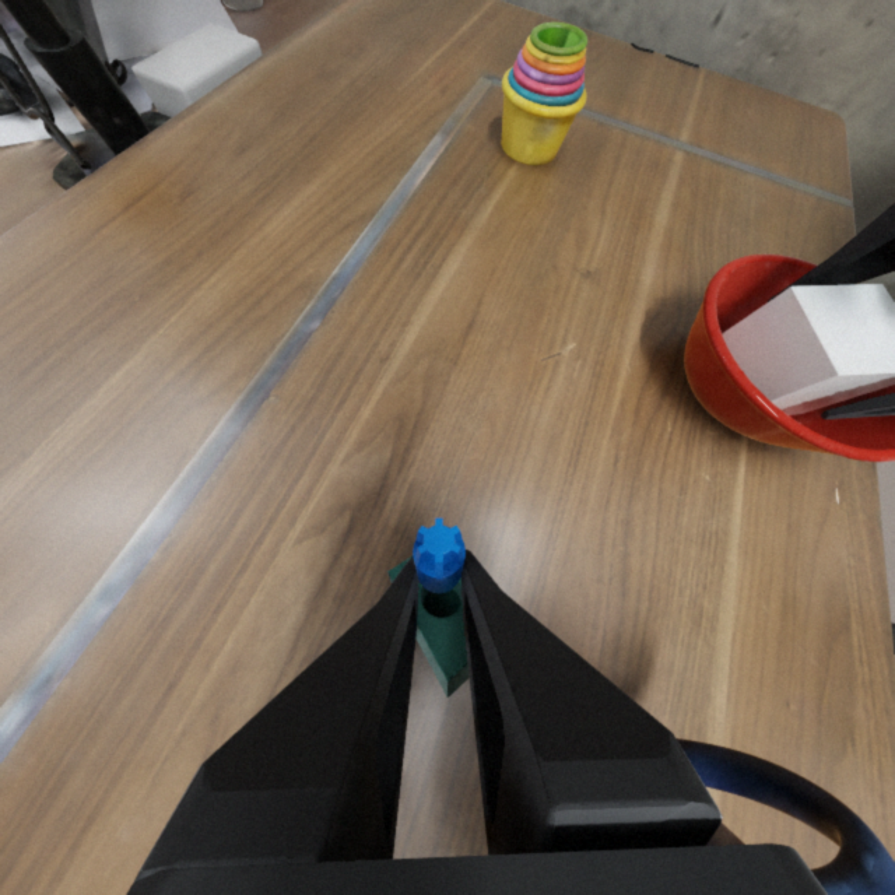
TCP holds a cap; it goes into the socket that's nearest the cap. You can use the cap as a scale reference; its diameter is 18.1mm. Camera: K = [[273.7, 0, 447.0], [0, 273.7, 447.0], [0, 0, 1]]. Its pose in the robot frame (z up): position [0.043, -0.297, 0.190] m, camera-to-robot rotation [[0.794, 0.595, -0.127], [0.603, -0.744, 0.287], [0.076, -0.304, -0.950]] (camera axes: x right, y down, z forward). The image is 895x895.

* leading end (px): [439, 569]
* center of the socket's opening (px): [441, 593]
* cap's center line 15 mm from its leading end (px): [439, 555]
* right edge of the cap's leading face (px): [461, 568]
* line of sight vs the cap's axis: 18°
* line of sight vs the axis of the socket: 21°
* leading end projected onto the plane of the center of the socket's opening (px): [440, 595]
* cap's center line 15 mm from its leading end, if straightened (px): [438, 549]
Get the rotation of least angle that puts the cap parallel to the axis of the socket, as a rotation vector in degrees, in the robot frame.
[-5, -5, 0]
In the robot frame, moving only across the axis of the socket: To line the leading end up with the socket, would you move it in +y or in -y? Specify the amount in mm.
0.7 mm +y
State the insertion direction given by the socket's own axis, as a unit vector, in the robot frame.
[0.37, -0.38, -0.85]
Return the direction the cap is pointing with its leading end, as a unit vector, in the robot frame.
[0.29, -0.30, -0.91]
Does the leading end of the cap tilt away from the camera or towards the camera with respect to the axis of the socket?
away
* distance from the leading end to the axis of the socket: 0.8 mm
